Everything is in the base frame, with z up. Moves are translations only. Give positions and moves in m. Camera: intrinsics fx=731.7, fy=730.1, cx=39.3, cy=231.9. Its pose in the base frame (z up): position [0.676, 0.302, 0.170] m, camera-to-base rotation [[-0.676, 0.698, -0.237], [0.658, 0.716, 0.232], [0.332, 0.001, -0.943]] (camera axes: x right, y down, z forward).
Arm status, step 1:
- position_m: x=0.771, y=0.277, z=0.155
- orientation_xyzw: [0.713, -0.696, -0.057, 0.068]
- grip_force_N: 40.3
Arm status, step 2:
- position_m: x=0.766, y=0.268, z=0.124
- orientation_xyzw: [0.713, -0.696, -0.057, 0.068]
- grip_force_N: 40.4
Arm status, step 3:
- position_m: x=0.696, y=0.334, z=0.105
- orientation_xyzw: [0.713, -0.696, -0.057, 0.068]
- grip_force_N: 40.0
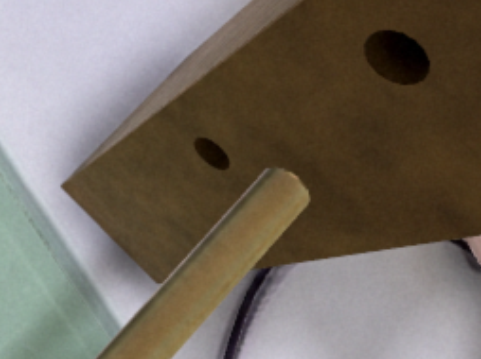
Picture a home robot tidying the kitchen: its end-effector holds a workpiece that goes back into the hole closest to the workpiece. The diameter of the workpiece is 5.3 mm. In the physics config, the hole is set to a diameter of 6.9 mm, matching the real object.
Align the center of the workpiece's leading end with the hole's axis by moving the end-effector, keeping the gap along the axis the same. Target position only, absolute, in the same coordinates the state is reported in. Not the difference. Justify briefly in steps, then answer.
Now at x=0.696, y=0.334, z=0.105
Move by x=0.000, y=-0.002, z=0.003
x: 0.696 + 0.000 = 0.696
y: 0.334 - 0.002 = 0.332
z: 0.105 + 0.003 = 0.108
So: x=0.696, y=0.332, z=0.108

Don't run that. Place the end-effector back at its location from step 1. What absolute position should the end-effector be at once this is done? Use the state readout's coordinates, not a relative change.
x=0.771, y=0.277, z=0.155
